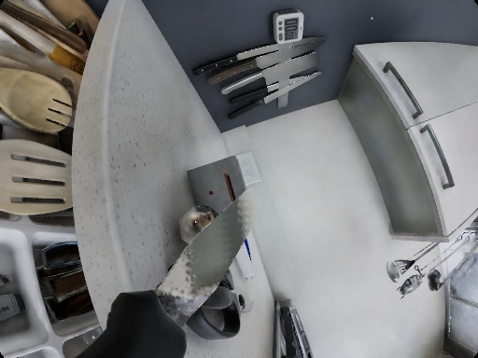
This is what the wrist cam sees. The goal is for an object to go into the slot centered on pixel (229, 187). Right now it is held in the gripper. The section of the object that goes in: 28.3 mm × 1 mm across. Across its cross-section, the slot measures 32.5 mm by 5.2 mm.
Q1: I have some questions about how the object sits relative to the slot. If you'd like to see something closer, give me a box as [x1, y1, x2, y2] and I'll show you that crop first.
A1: [190, 140, 310, 260]
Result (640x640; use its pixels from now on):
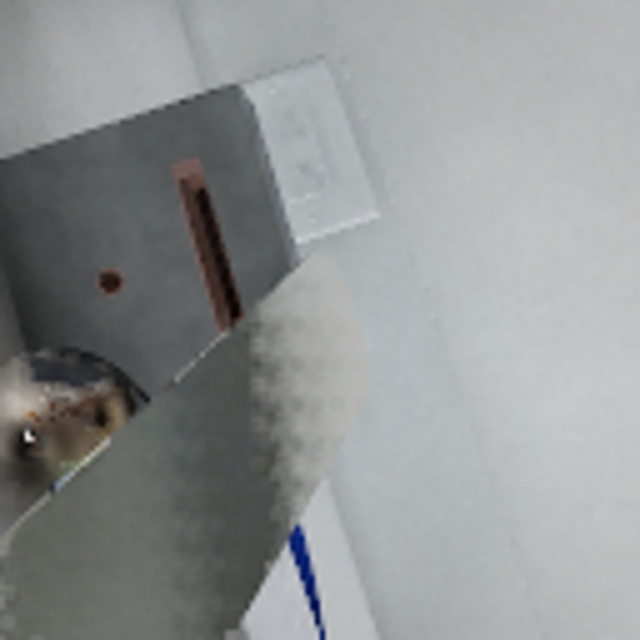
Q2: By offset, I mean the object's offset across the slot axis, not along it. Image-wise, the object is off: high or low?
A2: Low
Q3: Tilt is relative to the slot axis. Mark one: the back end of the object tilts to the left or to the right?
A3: left
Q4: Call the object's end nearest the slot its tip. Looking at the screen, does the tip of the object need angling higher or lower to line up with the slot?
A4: Lower
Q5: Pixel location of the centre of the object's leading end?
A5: (351,307)
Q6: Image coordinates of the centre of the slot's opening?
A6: (211,251)
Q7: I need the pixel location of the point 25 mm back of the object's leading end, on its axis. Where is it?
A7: (318,353)
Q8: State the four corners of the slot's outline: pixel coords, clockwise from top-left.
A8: (177,180), (201,173), (245,324), (220,331)
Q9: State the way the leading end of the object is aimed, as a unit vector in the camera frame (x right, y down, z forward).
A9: [0.29, -0.22, 0.93]
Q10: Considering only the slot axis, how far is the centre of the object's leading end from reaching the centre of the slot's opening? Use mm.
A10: Hard to tell when looking along the axis: about 6 to 29 mm. A side view would settle it.
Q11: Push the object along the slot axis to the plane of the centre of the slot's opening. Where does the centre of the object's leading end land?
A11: (355,307)
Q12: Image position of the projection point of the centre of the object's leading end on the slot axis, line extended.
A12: (193,246)
